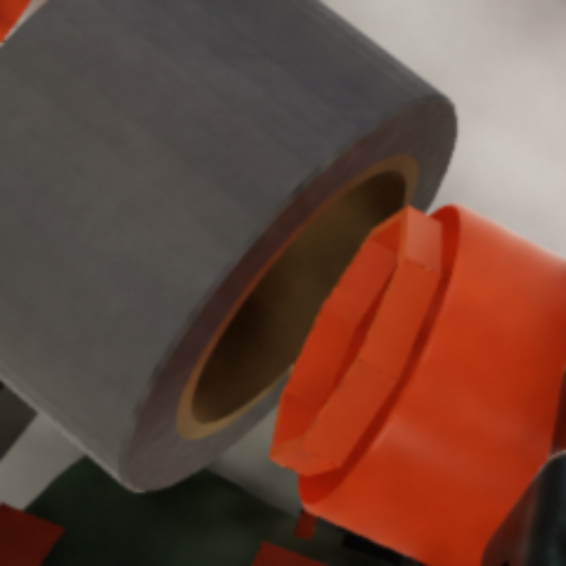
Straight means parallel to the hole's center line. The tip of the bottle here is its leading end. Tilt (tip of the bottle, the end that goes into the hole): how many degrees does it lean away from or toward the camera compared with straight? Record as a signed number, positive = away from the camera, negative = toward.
-25°
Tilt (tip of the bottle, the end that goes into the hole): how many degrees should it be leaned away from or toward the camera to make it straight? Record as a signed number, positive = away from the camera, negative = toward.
25°
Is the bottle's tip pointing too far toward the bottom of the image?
Yes
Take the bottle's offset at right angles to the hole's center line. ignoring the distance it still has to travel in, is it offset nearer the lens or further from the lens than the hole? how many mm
nearer the lens, 19.5 mm
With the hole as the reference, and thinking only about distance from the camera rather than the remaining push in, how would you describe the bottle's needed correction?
Further from the camera
